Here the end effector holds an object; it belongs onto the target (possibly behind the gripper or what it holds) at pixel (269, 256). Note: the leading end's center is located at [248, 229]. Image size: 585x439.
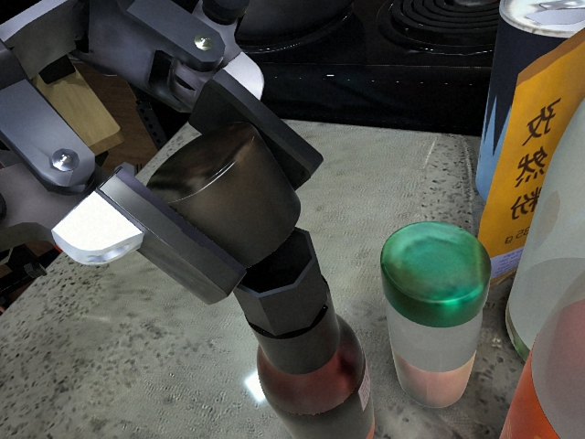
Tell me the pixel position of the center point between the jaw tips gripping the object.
[268, 234]

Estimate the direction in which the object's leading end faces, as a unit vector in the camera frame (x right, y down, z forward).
[0.46, 0.71, 0.53]

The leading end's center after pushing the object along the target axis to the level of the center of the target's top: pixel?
[258, 255]

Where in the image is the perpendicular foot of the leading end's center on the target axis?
[260, 230]

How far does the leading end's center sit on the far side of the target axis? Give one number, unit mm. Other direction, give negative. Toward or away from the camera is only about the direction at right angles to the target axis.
+2

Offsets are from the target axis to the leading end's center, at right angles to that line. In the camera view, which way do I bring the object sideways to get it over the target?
To the right

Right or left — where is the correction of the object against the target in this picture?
Right

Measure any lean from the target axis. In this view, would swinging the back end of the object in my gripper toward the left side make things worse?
Yes

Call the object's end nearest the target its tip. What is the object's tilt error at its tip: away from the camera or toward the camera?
The tip is off by 13.3° toward the camera.

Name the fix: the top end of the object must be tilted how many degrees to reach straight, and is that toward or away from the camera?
13.3 degrees toward the camera
